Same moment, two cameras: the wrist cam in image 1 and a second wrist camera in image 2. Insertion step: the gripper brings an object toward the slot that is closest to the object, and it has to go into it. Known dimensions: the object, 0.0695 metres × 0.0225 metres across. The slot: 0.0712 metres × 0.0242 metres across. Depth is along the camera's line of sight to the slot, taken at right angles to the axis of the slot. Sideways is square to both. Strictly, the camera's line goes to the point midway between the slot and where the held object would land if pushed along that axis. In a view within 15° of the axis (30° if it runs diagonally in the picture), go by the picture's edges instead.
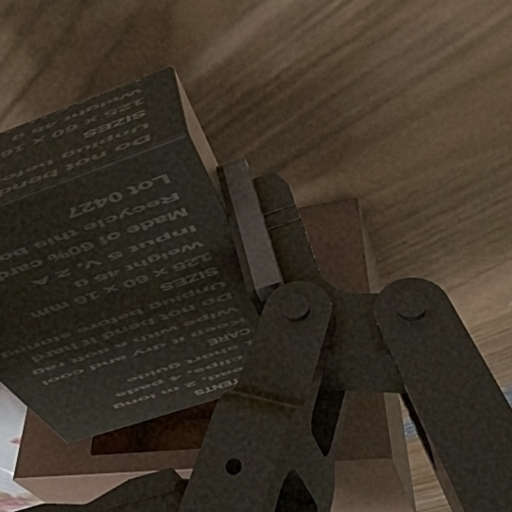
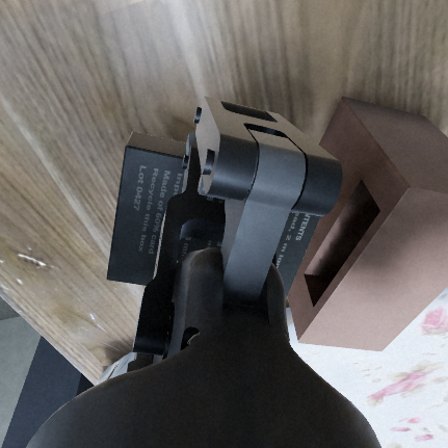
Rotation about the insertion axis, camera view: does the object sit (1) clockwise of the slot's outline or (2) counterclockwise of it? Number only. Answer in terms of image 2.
2

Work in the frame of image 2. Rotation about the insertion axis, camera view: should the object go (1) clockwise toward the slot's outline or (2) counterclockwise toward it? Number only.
1

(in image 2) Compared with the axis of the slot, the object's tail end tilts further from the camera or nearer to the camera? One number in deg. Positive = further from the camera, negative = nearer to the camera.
1

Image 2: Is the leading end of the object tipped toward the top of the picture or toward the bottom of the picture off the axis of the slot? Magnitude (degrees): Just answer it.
1 degree down

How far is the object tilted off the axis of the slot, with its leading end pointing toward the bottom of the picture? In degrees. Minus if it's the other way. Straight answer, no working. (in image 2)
1

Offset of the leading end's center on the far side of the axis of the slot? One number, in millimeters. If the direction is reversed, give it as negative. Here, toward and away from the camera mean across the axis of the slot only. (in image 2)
2

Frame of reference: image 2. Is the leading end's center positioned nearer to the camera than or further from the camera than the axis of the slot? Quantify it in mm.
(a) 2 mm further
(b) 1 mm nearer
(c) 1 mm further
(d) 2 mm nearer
a
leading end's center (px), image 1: [175, 374]
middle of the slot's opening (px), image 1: [201, 408]
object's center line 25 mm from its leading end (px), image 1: [143, 329]
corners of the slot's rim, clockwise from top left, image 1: [100, 381], [316, 359], [322, 440], [89, 455]
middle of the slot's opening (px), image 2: [335, 247]
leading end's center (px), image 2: [299, 241]
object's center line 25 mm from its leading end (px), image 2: [253, 232]
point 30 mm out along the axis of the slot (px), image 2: [281, 238]
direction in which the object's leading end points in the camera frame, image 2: [0.97, 0.18, 0.16]
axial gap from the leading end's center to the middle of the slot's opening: 19 mm
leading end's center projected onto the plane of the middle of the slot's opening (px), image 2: [333, 246]
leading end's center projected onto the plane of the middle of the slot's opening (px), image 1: [198, 403]

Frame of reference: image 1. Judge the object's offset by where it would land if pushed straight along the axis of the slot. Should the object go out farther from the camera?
No

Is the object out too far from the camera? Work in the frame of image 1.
Yes
